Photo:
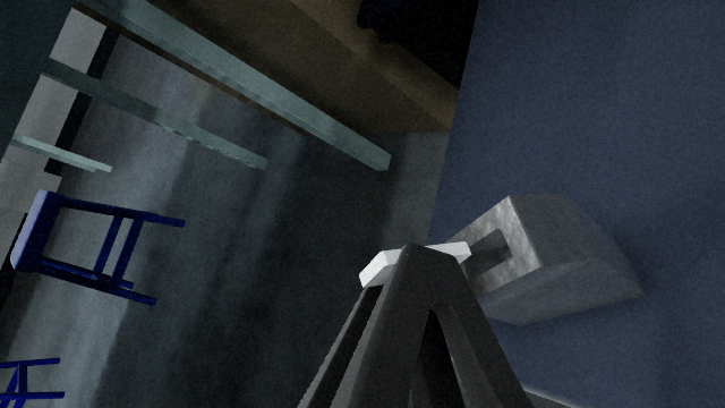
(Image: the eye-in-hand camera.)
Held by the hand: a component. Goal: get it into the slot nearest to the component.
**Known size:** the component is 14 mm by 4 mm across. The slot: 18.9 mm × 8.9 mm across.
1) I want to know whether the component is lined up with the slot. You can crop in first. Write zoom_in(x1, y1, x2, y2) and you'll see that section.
zoom_in(330, 150, 570, 390)
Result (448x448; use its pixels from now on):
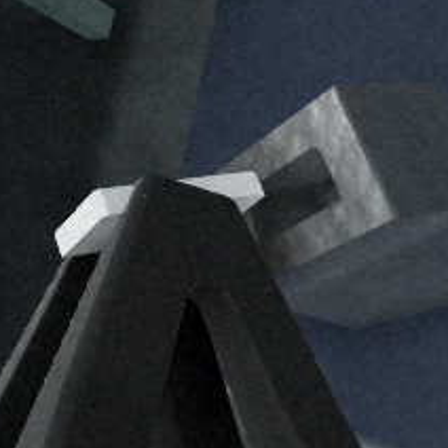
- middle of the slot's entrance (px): [288, 196]
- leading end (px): [235, 202]
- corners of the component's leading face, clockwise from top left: [205, 210], [256, 168], [268, 192], [215, 233]
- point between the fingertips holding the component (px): [157, 207]
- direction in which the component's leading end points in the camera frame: [0.87, -0.04, 0.50]
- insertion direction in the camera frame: [0.88, -0.03, 0.48]
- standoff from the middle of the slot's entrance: 9 mm
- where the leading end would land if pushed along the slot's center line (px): [279, 196]
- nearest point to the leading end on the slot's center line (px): [243, 201]
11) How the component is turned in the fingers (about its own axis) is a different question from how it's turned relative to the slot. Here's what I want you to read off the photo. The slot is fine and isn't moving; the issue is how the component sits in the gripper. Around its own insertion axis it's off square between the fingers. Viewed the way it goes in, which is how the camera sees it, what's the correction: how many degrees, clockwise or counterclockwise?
5 degrees clockwise
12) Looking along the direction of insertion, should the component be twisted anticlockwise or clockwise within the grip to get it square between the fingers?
clockwise
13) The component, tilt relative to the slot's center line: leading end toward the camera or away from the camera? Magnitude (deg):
away, 1 degree
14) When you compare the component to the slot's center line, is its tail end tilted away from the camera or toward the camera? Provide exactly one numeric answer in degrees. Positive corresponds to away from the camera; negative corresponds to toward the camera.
-1
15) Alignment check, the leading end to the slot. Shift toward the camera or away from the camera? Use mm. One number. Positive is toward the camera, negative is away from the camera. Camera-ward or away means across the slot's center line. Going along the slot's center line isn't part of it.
2
